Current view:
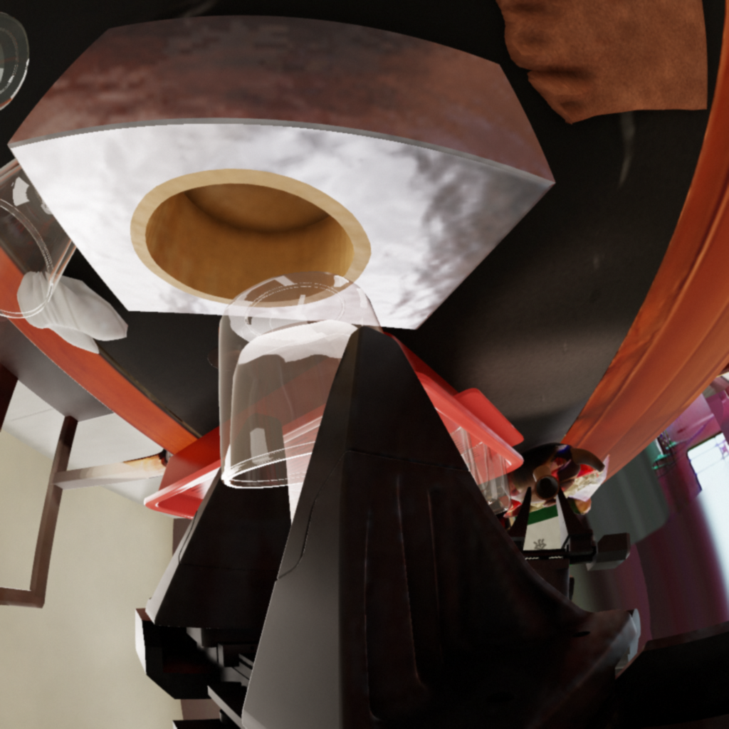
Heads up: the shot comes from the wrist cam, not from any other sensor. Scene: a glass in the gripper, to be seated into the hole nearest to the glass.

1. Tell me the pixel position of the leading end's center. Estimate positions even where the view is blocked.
[297, 312]
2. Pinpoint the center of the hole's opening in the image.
[247, 256]
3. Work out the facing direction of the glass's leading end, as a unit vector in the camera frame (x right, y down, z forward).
[-0.22, -0.90, 0.37]
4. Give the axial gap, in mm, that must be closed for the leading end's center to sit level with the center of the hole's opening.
5.9 mm
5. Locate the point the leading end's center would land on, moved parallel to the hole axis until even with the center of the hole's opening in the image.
[298, 295]
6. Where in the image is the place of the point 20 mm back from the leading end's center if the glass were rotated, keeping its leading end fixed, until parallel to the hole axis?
[293, 375]
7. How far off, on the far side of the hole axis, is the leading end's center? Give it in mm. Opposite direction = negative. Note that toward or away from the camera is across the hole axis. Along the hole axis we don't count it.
19.5
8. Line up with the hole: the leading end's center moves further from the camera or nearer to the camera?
Nearer
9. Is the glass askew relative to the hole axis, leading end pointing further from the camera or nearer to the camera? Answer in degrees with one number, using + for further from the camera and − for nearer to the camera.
9
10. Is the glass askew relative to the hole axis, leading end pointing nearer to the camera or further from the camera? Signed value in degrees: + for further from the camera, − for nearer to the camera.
9
